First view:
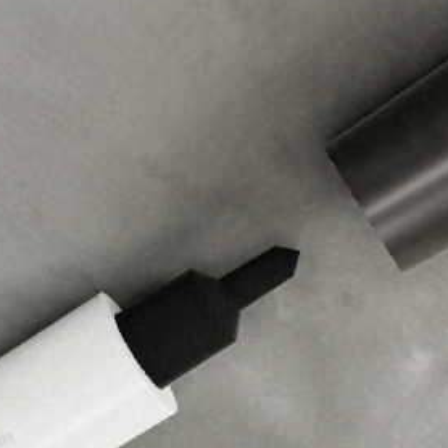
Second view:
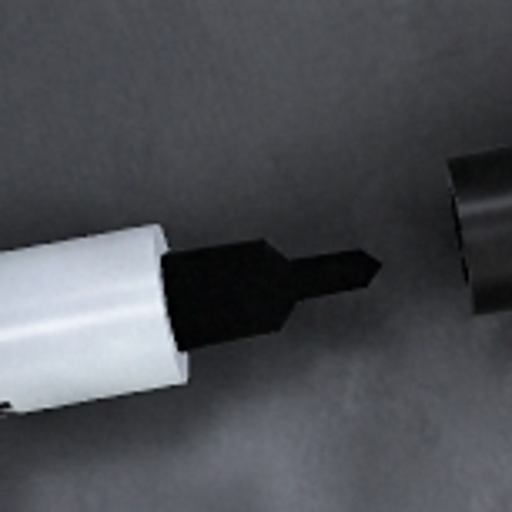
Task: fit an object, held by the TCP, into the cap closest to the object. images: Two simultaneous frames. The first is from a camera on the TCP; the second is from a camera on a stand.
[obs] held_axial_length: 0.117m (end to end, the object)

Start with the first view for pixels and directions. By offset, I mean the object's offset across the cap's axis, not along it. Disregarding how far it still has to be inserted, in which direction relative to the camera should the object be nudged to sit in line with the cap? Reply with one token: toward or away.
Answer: toward
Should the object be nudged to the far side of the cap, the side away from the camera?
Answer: No
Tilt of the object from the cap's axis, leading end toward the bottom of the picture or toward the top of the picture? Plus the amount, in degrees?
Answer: 0 deg
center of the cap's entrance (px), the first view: (362, 211)
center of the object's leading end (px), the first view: (300, 250)
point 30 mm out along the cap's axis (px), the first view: (126, 356)
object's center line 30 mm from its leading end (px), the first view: (71, 394)
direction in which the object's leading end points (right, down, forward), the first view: [0.82, -0.52, -0.21]
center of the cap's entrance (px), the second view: (459, 237)
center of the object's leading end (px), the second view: (383, 264)
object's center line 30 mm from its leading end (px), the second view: (79, 320)
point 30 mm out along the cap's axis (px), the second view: (156, 292)
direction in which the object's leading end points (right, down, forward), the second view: [0.98, -0.18, 0.11]
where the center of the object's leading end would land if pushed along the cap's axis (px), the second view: (461, 250)
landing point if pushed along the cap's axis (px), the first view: (363, 212)
